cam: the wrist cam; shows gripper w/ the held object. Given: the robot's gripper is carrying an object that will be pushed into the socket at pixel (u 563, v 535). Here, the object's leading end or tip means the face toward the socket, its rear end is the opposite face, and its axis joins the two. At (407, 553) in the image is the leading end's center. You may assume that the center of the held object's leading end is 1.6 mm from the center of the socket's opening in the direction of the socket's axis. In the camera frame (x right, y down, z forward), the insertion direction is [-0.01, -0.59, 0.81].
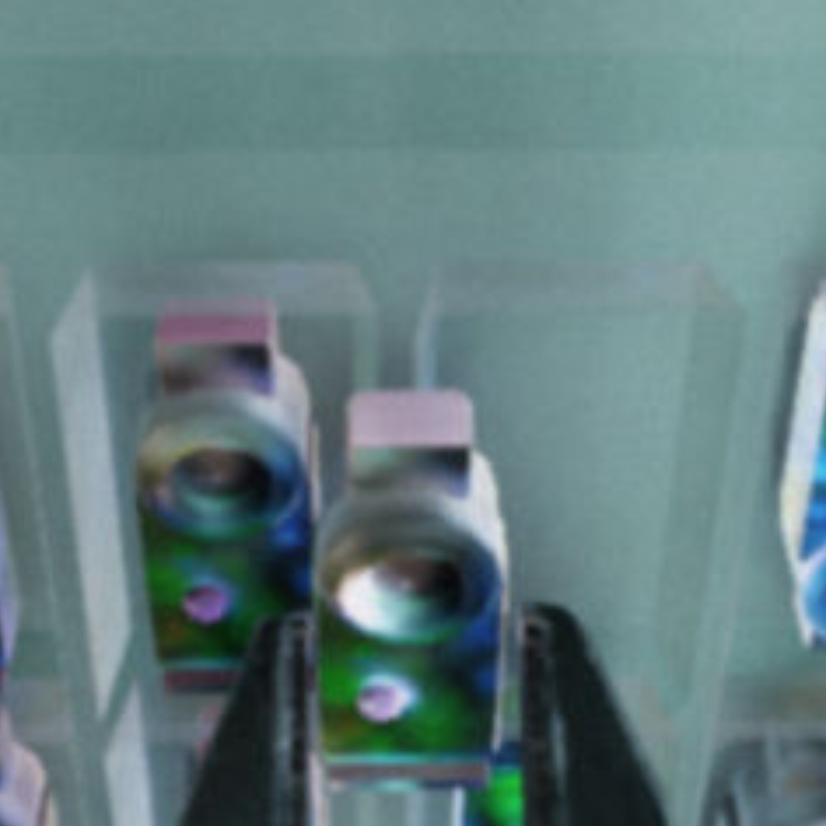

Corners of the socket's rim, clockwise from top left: (416, 314), (748, 312), (685, 720), (407, 722)
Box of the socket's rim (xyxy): [407, 312, 748, 722]
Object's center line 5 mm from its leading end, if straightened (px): (409, 607)
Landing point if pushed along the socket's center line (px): (406, 537)
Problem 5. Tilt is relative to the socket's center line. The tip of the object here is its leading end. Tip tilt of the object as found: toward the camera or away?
As found, the tip is tilted 2° toward the camera.
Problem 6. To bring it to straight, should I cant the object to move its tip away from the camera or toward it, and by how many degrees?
Tip away from the camera, 2°
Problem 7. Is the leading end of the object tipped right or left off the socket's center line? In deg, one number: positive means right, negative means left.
0
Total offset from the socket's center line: 11 mm
